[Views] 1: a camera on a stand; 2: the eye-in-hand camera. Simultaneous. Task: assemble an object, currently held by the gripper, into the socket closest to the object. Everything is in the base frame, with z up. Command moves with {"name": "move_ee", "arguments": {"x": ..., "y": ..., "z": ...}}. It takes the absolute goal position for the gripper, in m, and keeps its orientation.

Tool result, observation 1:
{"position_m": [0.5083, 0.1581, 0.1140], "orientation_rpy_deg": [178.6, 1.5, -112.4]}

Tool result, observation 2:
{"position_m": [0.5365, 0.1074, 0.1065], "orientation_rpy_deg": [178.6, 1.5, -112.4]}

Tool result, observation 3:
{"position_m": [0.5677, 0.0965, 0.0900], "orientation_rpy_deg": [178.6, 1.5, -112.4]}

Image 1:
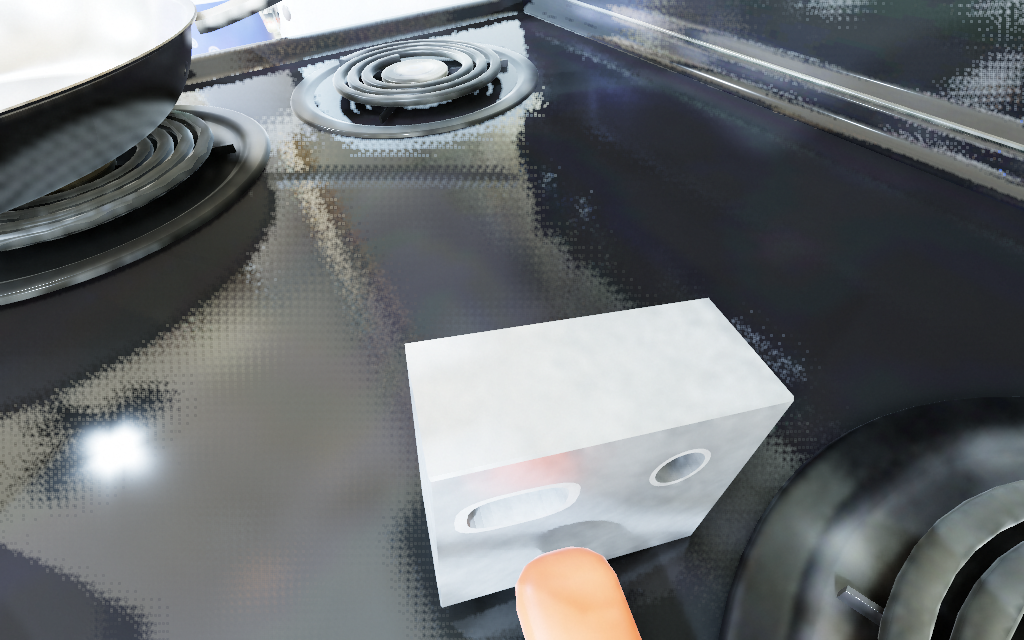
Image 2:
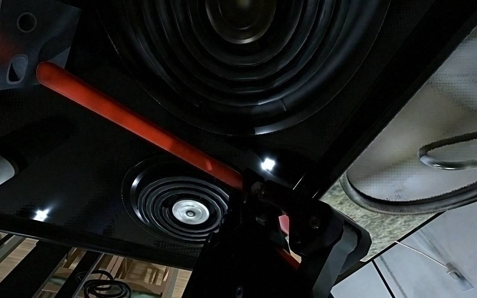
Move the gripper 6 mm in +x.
{"name": "move_ee", "arguments": {"x": 0.5737, "y": 0.0965, "z": 0.0900}}
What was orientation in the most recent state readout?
[178.6, 1.5, -112.4]
